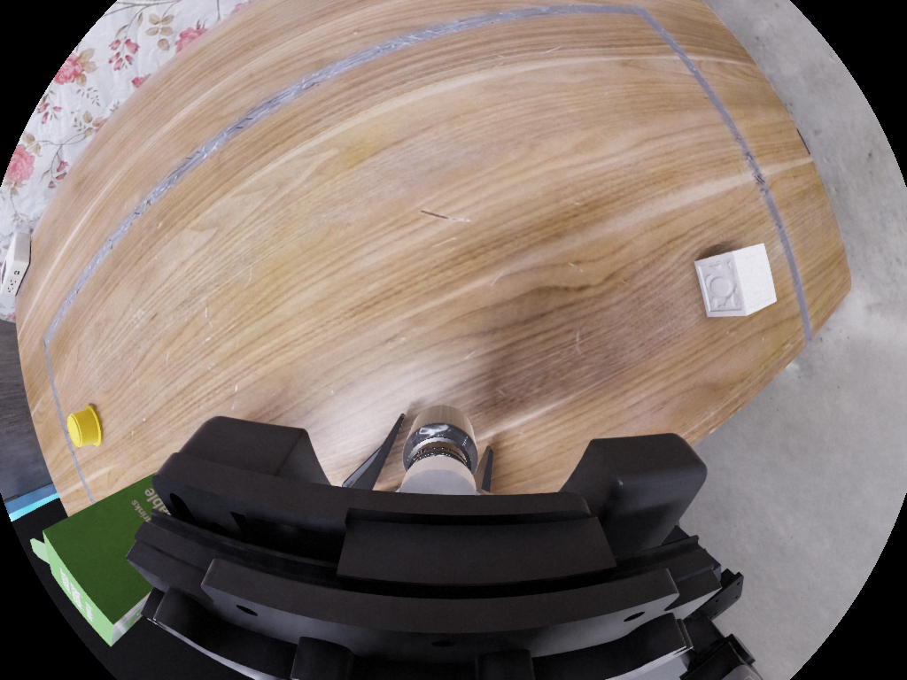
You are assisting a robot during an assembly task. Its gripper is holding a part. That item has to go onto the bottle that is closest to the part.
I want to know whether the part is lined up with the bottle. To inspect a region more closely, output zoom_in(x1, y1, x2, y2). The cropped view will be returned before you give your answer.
zoom_in(390, 420, 500, 530)
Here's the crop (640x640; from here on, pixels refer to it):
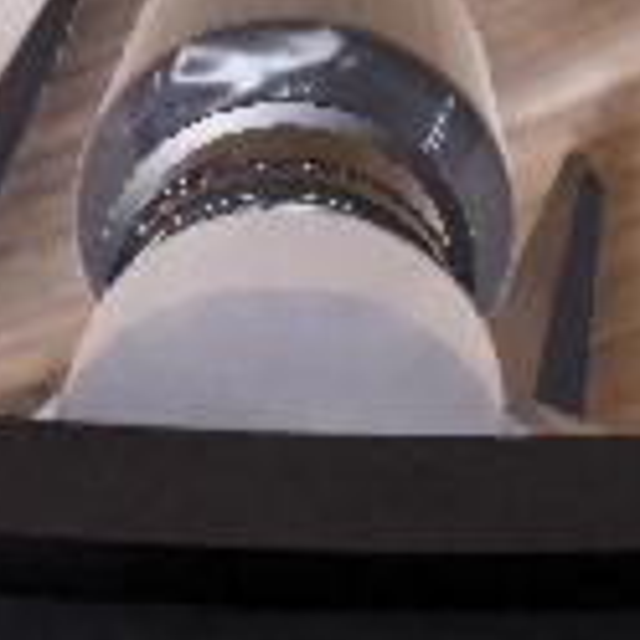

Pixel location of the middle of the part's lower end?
[287, 403]

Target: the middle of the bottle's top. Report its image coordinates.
[282, 350]

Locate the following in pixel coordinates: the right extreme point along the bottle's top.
[467, 363]

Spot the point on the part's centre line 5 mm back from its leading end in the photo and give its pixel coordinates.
[285, 426]

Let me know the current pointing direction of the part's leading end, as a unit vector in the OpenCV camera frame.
[0.00, 0.04, 1.00]

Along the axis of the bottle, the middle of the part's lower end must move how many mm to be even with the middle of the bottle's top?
6.8 mm

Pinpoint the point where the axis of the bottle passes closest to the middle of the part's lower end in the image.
[279, 383]

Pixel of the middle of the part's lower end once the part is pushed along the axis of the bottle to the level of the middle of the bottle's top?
[290, 369]

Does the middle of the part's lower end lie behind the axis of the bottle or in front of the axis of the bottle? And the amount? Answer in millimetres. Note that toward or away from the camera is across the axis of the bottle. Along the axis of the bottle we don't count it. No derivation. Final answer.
behind, 2.0 mm

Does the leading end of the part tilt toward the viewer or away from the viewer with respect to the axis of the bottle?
away

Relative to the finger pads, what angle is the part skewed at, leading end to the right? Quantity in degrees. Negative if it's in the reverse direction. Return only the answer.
2.6

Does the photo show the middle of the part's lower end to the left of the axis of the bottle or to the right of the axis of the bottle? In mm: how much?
right, 0.9 mm

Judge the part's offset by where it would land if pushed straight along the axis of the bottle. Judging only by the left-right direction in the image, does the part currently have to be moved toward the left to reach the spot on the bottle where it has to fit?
Yes
